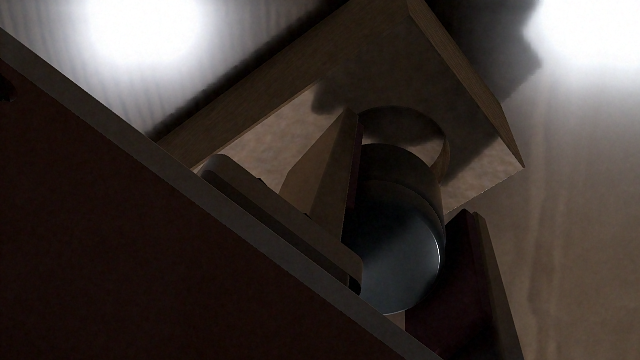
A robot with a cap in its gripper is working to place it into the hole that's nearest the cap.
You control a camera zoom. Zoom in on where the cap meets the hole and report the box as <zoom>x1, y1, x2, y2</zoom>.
<zoom>240, 40, 560, 360</zoom>
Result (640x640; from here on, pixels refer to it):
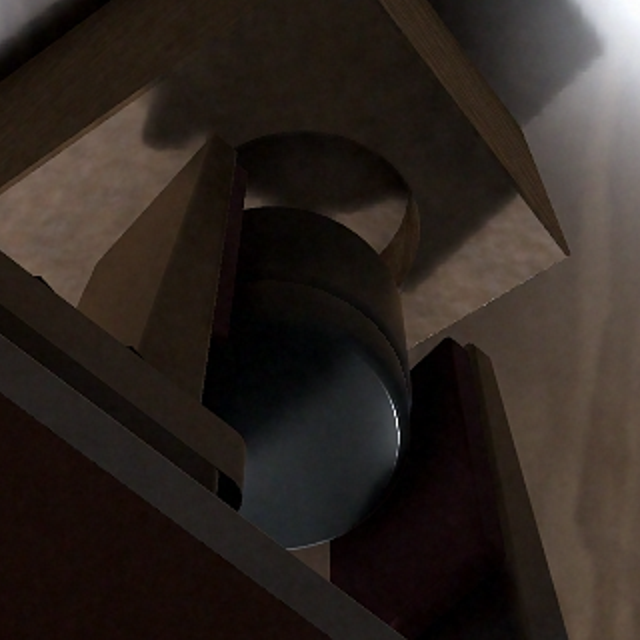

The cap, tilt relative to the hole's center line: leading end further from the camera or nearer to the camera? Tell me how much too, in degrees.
10 deg further

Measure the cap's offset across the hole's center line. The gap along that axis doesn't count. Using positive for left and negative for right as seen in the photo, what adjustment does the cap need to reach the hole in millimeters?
-4 mm

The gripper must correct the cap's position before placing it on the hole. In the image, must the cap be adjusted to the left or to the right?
To the right

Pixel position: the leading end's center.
[273, 325]

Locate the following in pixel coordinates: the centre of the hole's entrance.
[296, 238]

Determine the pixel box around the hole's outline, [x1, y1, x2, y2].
[174, 130, 419, 336]

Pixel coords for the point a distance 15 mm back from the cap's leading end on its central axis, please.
[270, 385]

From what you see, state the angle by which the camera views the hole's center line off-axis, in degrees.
33

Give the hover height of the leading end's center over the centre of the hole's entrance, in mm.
19

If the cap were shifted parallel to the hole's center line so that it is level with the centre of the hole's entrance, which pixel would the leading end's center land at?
[265, 238]

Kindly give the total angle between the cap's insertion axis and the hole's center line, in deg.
11
